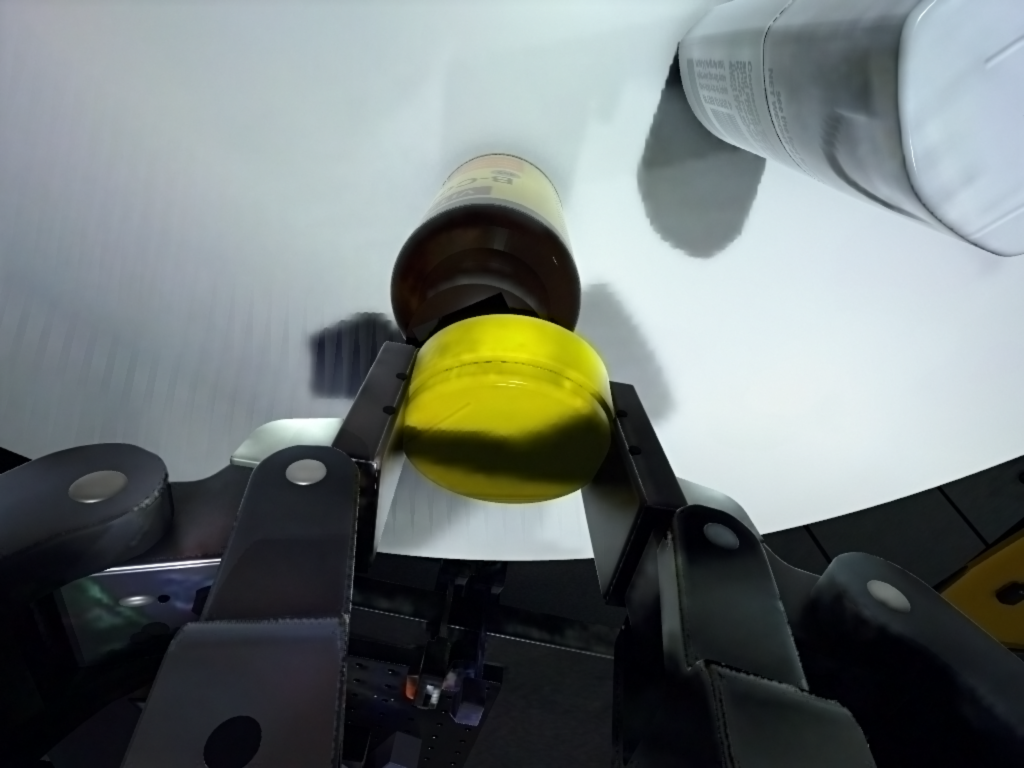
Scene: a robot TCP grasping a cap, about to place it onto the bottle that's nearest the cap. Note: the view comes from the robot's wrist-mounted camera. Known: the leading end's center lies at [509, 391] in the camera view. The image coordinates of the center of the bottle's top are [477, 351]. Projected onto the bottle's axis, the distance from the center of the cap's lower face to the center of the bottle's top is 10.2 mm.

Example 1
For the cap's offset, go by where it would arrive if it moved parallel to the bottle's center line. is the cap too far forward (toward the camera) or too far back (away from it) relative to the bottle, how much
too far back, 2.4 mm
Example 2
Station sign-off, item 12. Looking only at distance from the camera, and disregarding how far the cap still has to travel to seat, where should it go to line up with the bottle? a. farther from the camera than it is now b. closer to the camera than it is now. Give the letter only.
b
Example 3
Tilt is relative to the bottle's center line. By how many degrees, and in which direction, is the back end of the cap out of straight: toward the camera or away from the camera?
14°, away from the camera
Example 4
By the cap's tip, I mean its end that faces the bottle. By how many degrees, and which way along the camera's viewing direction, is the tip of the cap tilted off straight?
14° toward the camera
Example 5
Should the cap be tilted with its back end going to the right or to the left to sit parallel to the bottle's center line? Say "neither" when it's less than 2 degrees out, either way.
neither
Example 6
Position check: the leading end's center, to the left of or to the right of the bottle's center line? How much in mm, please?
right, 7.5 mm
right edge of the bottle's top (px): [550, 359]
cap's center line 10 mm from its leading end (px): [505, 430]
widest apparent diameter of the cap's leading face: 198 px
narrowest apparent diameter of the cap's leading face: 133 px
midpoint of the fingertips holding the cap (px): [504, 405]
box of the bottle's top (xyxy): [405, 283, 549, 409]
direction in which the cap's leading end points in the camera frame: [0.07, -0.73, 0.68]
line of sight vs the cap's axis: 48 degrees
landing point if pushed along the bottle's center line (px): [510, 365]
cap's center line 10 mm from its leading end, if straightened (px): [508, 421]
